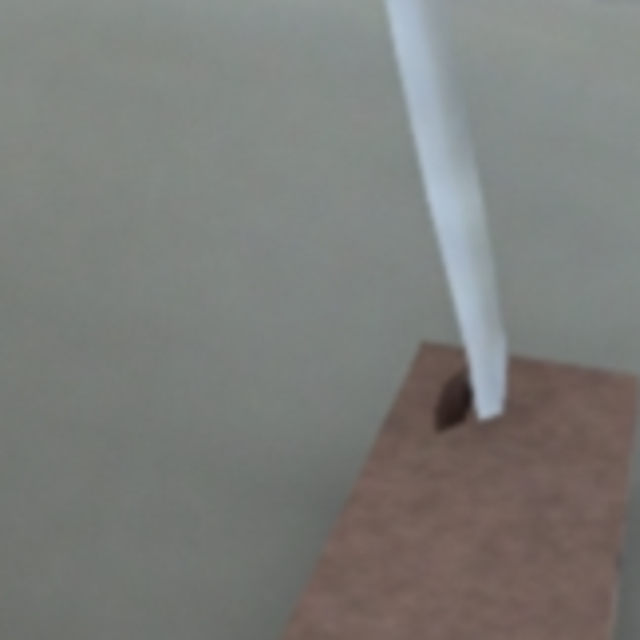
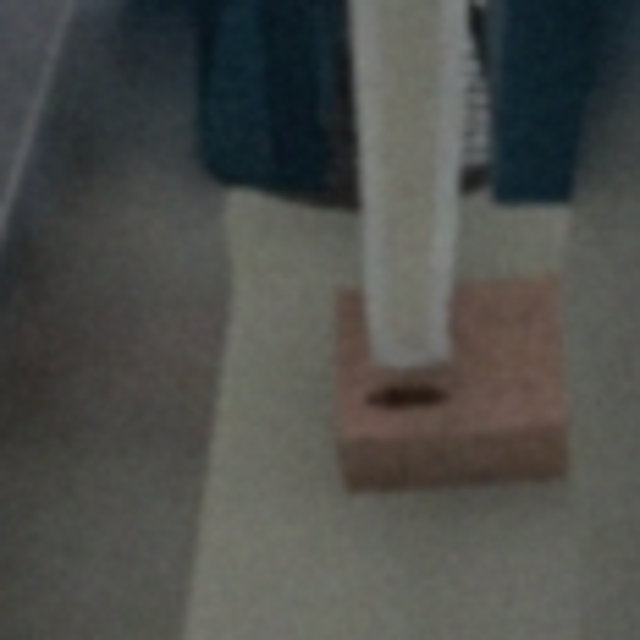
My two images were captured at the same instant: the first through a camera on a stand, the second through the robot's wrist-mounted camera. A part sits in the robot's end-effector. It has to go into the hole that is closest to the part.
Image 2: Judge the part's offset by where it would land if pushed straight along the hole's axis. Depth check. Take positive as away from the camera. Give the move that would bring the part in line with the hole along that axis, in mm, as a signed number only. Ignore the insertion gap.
-4.5
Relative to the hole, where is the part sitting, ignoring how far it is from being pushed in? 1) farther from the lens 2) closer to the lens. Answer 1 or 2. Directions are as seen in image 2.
1
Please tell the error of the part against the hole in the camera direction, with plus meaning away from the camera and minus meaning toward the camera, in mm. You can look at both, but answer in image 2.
+4.5 mm
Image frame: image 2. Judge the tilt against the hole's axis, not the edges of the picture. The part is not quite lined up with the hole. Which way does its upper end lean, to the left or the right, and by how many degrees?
To the right, 3°
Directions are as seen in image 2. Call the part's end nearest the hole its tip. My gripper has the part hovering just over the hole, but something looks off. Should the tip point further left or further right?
Further right.
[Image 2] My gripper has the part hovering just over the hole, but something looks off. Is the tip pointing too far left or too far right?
Too far left.
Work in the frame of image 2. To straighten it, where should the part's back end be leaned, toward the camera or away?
It should be leaned away from the camera.
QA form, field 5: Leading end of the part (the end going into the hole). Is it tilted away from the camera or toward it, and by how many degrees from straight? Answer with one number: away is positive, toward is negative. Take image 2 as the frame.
10°
